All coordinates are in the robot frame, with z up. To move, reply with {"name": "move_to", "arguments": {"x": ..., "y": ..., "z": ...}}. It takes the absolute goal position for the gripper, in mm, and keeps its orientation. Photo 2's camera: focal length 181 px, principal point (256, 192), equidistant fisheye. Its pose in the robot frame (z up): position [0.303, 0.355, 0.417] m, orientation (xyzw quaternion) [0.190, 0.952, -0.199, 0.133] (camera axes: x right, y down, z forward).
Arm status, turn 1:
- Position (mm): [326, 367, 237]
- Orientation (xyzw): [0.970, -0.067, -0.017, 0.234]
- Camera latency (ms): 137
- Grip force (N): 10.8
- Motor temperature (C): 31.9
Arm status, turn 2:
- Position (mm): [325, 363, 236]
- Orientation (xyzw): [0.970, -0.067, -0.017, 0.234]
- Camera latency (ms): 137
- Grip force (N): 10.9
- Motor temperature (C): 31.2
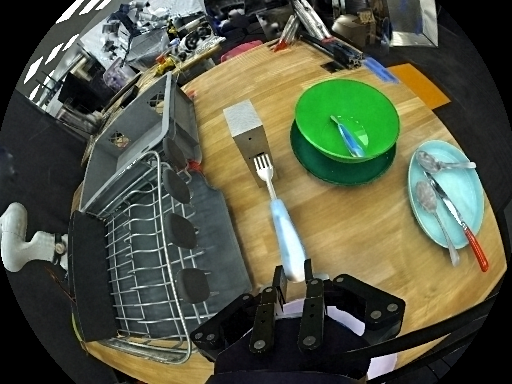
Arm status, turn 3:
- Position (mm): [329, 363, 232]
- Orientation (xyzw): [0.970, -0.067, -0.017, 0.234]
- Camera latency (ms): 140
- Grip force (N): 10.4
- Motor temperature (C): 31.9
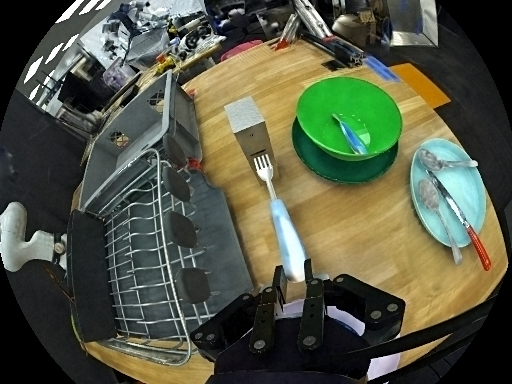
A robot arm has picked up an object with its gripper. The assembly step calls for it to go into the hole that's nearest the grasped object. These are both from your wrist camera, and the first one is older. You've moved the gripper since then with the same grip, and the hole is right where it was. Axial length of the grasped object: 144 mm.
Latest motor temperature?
31.9 C
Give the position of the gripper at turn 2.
[325, 363, 236]
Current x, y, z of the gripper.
[329, 363, 232]
